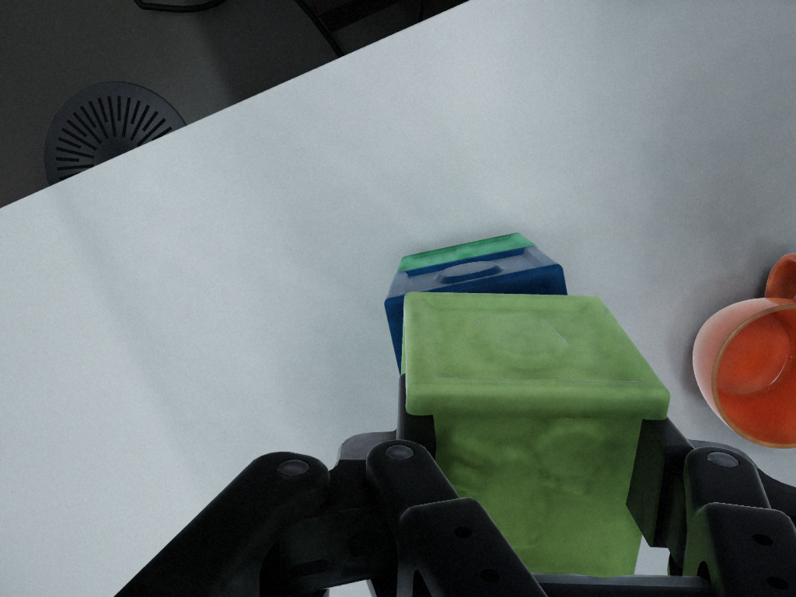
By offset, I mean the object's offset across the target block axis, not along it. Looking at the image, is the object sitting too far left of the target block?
No
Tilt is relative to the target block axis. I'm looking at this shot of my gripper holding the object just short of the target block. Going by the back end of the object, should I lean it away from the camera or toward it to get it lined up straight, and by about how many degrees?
Toward the camera, 12°
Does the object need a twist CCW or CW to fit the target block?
It needs a 14° twist CCW.
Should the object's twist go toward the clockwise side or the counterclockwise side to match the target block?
counterclockwise
